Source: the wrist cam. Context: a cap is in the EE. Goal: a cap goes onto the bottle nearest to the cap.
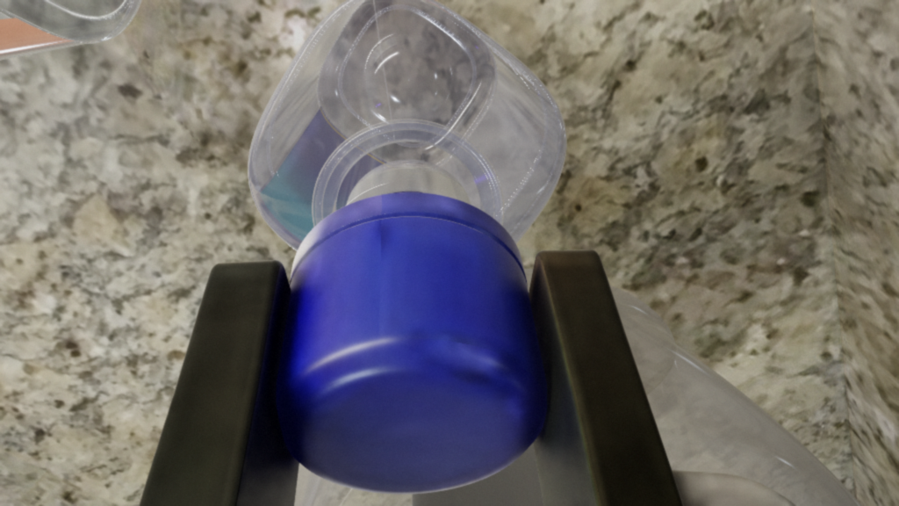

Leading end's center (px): (409, 282)
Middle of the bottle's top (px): (409, 262)
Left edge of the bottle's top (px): (319, 263)
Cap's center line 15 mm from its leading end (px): (411, 374)
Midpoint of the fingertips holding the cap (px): (409, 310)
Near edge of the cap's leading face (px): (408, 190)
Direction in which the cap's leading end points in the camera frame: [-0.07, -0.68, 0.73]
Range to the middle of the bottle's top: 8.5 cm
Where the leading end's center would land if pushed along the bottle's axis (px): (409, 263)
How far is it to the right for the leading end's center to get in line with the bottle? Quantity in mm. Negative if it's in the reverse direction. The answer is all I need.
0
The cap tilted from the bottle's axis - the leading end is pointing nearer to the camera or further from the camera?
Nearer
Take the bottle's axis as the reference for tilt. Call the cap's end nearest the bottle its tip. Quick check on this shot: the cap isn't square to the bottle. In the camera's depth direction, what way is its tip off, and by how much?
Toward the camera, 18°
